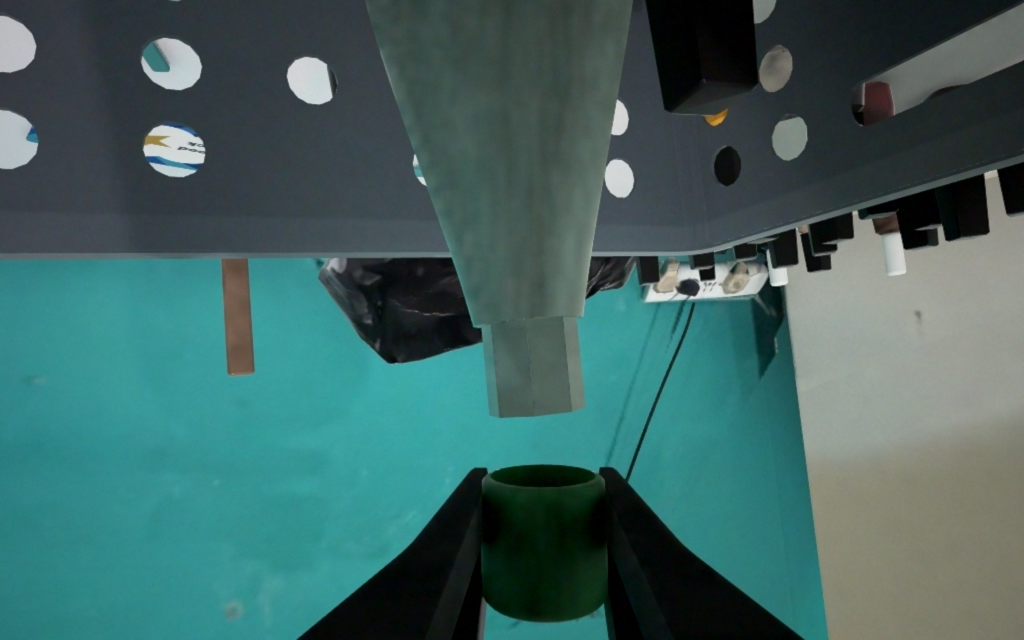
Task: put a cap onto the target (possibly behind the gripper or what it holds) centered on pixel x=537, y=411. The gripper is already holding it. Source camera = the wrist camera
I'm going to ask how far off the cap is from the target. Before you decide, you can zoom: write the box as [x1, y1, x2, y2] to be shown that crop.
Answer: [390, 330, 690, 630]
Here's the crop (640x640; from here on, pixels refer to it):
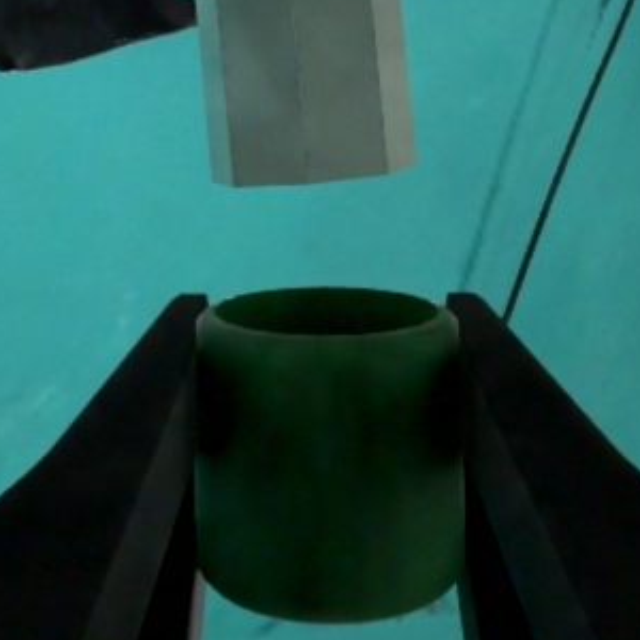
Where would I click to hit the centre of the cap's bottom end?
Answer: [325, 308]
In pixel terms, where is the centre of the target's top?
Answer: [314, 173]
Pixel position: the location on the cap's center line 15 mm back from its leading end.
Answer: [328, 486]
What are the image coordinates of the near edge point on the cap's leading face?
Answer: [328, 340]
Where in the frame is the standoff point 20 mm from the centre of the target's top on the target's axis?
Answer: [335, 406]
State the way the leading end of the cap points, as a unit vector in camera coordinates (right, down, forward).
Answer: [-0.01, -1.00, 0.06]
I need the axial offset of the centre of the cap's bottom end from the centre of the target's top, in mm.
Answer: 11.5
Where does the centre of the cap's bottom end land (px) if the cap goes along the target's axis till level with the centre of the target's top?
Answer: [313, 174]
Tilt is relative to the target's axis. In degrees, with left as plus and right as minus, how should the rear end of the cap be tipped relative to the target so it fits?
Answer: -5°
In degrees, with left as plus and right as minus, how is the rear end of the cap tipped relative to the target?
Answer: +5°
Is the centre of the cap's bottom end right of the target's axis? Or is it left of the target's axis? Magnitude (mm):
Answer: 0.1 mm left
